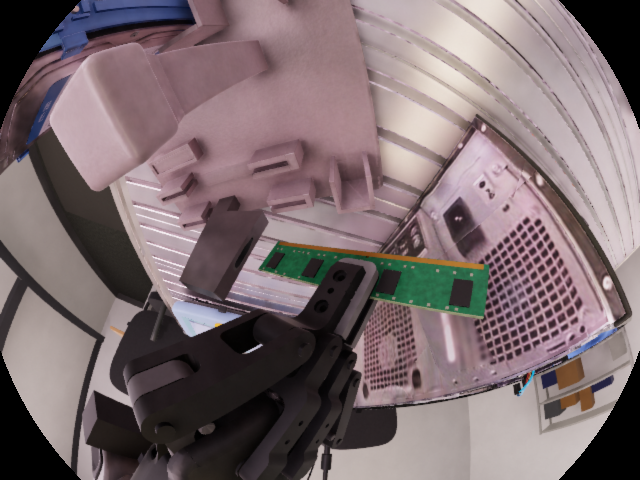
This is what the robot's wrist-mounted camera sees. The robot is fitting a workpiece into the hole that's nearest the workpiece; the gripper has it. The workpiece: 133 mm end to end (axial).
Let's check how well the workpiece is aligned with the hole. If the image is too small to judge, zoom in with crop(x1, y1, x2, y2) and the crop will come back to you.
crop(180, 150, 370, 340)
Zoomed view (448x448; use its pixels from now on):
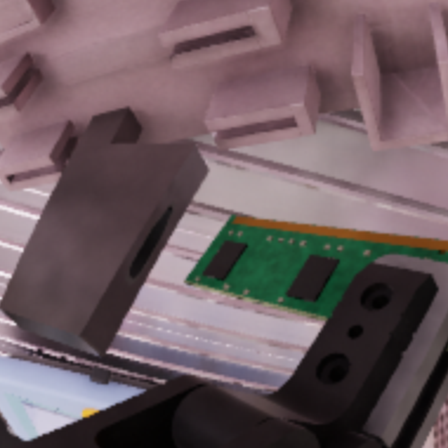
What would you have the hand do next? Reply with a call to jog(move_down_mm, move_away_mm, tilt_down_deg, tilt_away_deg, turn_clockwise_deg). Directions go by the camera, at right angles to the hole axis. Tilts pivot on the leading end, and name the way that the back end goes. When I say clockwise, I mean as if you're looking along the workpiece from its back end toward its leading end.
jog(-0.1, -2.3, -3, 15, 0)
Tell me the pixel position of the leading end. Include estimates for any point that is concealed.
(209,248)
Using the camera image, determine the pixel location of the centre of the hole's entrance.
(151,241)
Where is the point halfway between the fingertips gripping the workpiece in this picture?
(418,309)
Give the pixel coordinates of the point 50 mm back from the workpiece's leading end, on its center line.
(345,274)
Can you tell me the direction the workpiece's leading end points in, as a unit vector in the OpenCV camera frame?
[-0.79, -0.08, 0.61]
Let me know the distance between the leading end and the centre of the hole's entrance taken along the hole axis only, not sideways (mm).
21 mm
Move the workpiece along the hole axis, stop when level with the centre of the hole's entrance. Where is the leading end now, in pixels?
(156,242)
